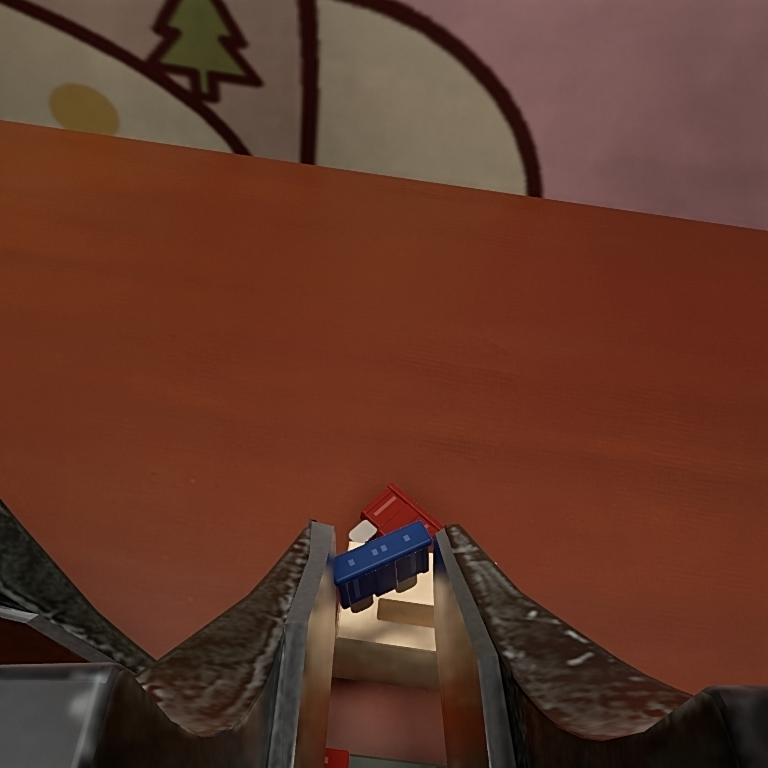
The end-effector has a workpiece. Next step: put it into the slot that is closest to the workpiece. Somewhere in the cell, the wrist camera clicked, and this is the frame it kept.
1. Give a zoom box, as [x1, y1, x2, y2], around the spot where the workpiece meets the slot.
[220, 408, 580, 768]
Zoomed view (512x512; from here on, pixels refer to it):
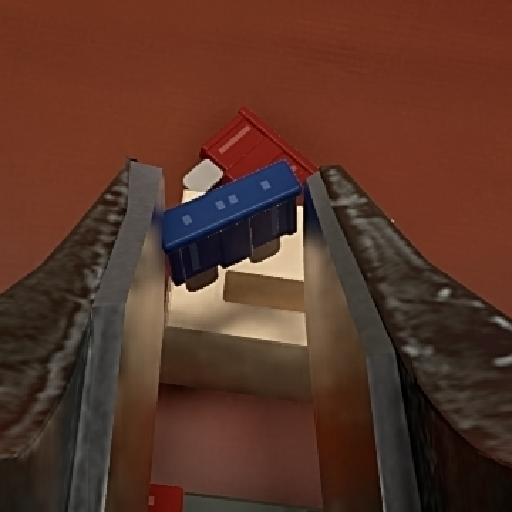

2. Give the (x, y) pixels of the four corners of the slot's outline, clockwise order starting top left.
[225, 269], [348, 287], [347, 319], [222, 301]

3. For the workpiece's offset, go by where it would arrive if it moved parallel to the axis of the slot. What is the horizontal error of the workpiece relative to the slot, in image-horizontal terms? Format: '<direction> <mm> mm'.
left 8 mm

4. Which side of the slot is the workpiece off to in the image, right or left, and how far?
Left, 8 mm

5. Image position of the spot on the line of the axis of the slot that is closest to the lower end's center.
[303, 246]

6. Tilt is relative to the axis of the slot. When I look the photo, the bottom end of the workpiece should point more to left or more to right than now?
left

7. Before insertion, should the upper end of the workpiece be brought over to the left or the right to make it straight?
right

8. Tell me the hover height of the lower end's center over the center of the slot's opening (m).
0.016 m

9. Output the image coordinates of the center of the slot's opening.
[286, 294]

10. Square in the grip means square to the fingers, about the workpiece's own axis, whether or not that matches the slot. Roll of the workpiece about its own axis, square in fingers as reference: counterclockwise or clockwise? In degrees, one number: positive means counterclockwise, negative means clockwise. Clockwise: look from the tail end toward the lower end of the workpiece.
25

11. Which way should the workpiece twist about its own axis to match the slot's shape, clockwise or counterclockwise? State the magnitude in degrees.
Clockwise, 31°

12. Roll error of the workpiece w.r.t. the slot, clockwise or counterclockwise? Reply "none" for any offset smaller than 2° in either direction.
Counterclockwise

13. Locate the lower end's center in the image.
[234, 271]

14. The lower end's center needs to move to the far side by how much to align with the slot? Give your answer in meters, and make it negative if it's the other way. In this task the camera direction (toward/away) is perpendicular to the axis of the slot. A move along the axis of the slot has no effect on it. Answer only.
0.007

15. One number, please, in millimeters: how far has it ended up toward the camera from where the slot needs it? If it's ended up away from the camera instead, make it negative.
+7 mm

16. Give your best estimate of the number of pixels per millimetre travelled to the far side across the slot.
6.0

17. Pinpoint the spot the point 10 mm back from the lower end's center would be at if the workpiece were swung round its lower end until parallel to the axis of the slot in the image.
[243, 238]

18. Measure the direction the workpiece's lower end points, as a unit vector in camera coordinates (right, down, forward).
[0.05, 0.65, 0.76]

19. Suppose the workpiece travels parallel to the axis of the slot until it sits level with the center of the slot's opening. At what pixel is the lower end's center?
[221, 318]

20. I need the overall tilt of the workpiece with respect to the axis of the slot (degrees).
10°
